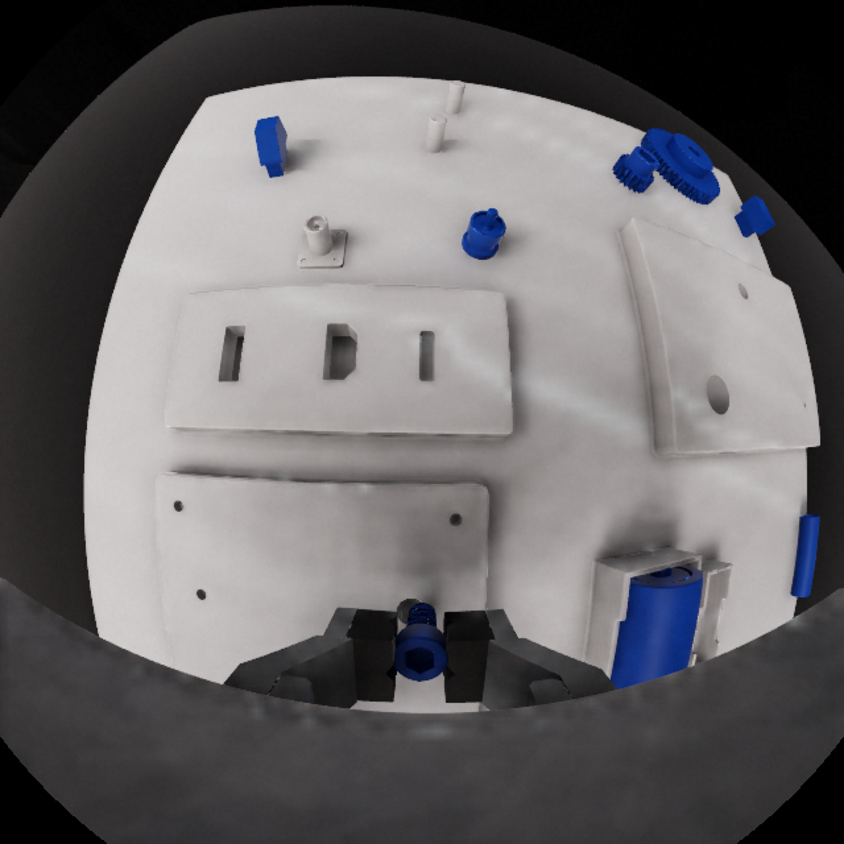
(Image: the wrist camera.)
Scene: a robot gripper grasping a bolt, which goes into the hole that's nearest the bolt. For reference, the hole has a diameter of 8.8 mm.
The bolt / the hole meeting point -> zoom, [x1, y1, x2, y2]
[320, 560, 460, 700]
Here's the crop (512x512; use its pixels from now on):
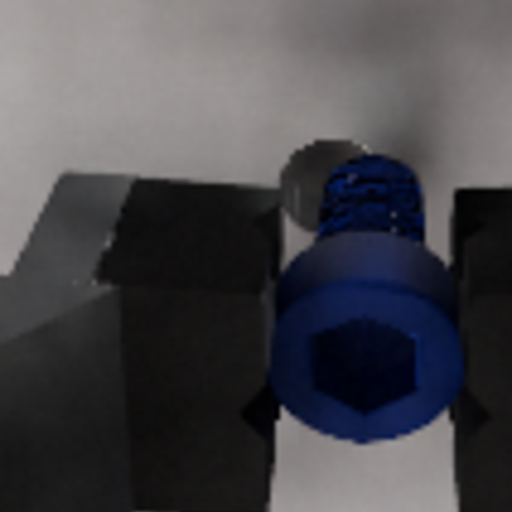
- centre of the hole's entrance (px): (333, 188)
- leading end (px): (372, 196)
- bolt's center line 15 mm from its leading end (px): (369, 275)
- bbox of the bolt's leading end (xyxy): [322, 151, 423, 239]
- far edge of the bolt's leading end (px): (381, 239)
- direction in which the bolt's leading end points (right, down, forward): [0.02, 0.13, 0.99]
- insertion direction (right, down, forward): [-0.09, 0.14, 0.99]
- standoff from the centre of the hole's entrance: 4 mm
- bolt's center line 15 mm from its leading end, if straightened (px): (391, 272)
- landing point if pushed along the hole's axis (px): (369, 180)
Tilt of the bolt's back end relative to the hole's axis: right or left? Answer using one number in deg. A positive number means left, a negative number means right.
6
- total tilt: 6°
